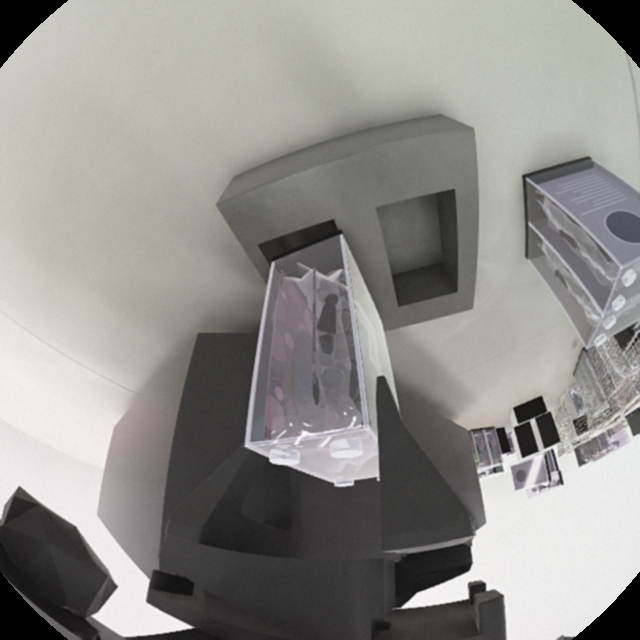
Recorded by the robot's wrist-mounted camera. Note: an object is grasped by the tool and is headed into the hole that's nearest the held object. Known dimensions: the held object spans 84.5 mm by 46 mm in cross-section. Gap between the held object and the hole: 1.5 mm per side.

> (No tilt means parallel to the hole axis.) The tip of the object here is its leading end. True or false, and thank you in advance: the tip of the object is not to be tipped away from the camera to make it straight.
True

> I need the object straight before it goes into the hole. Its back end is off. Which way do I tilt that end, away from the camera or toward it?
Away from the camera.

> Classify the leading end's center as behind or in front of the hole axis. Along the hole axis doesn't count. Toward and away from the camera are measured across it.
behind

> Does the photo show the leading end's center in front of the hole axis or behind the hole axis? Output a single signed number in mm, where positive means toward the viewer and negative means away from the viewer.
-5.3

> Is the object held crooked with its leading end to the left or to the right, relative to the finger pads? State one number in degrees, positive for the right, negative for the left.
0

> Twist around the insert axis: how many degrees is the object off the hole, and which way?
5°, counterclockwise

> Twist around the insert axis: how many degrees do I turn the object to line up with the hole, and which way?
5°, clockwise

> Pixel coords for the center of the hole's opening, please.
[319, 283]

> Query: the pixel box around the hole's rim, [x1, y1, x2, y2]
[257, 218, 367, 329]

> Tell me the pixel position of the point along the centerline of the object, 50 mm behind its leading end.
[337, 349]

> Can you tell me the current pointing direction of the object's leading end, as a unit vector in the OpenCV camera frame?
[-0.02, -0.73, 0.68]

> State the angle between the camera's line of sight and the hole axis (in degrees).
42°

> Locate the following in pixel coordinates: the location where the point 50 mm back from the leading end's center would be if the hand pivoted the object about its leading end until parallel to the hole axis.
[338, 351]

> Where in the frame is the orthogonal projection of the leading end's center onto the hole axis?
[319, 286]

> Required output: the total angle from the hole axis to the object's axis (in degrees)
2°
